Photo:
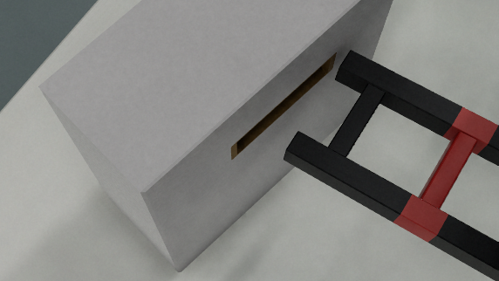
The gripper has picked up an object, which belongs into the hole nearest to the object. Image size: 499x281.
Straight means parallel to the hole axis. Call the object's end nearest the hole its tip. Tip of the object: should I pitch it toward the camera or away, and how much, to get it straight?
Away, 8°
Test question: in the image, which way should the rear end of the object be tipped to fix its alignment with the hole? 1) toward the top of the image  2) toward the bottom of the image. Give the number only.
2
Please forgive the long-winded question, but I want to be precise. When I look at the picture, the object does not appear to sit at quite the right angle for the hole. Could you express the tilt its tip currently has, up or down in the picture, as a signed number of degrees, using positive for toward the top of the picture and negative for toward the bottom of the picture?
-12°
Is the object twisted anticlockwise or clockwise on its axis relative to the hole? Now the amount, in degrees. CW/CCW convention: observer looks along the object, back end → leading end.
1° clockwise
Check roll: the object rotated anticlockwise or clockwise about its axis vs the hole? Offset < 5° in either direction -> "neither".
neither
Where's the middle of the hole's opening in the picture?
[283, 106]
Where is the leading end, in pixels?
[316, 104]
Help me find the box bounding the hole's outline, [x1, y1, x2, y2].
[236, 57, 331, 154]
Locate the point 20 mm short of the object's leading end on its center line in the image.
[389, 143]
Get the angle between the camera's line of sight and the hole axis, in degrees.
74
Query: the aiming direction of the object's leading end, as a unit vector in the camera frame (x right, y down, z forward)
[-0.83, -0.51, 0.24]
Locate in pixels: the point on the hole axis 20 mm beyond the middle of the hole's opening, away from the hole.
[343, 158]
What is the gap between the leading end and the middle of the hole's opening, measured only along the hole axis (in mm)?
6
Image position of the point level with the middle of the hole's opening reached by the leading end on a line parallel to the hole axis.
[300, 90]
